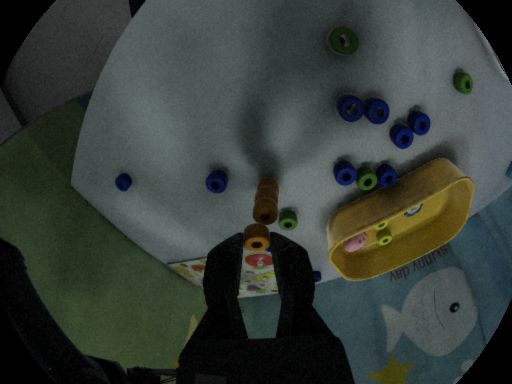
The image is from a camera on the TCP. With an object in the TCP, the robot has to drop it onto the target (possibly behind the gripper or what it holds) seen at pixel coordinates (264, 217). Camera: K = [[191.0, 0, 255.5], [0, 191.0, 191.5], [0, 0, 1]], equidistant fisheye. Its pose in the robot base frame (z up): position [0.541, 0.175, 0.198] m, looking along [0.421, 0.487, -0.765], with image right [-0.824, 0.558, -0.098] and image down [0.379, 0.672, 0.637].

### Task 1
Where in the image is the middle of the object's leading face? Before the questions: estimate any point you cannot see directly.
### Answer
(256, 230)
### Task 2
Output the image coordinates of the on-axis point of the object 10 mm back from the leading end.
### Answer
(256, 237)
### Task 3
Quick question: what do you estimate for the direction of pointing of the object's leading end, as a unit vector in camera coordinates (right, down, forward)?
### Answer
[-0.03, -0.63, 0.77]
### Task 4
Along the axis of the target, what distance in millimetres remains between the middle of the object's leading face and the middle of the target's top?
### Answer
11.4 mm
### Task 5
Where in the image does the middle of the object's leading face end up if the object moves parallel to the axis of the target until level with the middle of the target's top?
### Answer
(257, 222)
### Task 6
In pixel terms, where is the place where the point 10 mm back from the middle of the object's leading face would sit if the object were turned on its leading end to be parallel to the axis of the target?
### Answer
(255, 237)
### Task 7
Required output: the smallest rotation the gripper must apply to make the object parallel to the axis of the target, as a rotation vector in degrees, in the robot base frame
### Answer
[4, 6, 0]
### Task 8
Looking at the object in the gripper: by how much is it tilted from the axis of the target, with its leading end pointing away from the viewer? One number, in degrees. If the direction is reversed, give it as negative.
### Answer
+1
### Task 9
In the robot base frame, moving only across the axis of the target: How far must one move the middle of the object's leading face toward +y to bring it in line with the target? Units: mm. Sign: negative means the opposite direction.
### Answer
-2.8
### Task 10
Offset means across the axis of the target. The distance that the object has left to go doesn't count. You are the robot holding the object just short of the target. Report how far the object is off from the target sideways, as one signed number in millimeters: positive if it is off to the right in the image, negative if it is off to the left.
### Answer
-7.6 mm
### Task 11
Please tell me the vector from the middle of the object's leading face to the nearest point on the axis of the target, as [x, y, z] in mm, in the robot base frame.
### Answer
[-11.6, -2.8, 0.0]
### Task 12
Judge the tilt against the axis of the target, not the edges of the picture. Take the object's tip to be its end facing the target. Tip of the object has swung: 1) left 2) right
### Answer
1
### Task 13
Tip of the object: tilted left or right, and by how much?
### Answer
Left by 7°
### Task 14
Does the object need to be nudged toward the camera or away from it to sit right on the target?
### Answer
Toward it
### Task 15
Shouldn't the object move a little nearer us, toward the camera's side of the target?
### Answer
Yes
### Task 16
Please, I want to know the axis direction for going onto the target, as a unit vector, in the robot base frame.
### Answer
[0.00, 0.00, -1.00]
